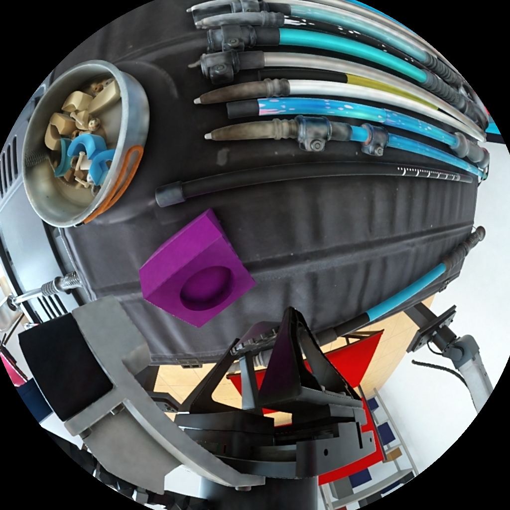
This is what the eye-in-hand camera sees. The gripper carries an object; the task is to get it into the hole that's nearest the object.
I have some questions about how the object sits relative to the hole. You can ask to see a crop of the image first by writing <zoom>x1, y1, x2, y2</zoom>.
<zoom>150, 190, 310, 350</zoom>
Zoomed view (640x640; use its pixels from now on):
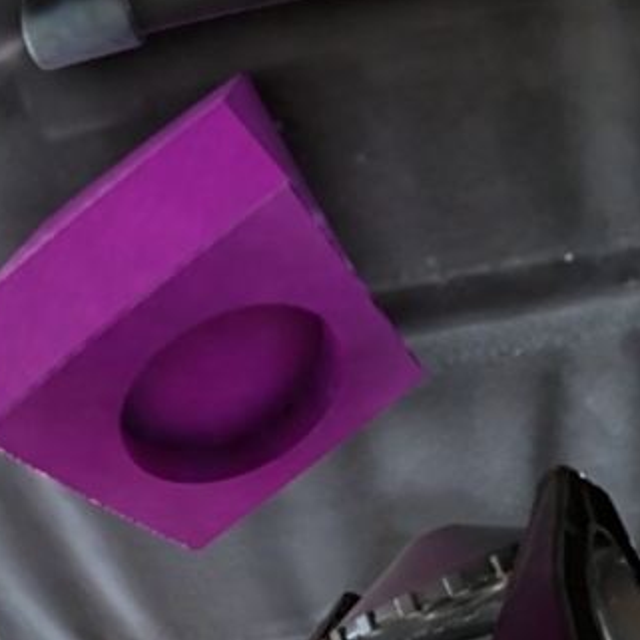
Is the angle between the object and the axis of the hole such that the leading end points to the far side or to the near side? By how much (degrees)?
near side, 12°
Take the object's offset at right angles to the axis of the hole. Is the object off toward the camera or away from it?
away
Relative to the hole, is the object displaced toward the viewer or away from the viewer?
Away from the viewer
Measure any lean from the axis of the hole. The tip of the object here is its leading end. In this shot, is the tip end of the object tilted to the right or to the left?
It's tilted to the right.
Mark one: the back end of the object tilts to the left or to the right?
left
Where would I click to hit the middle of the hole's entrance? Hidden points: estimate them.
x=237, y=402
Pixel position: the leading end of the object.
x=434, y=536
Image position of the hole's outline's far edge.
x=278, y=457
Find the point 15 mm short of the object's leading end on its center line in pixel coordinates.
x=466, y=607
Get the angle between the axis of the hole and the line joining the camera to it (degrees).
51°
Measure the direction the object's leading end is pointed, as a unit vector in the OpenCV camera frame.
[-0.39, -0.77, 0.51]
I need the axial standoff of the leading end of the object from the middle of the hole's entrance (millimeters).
30.5 mm
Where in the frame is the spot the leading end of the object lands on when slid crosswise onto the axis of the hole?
x=314, y=533
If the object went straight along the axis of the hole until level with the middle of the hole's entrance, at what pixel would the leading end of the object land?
x=354, y=426
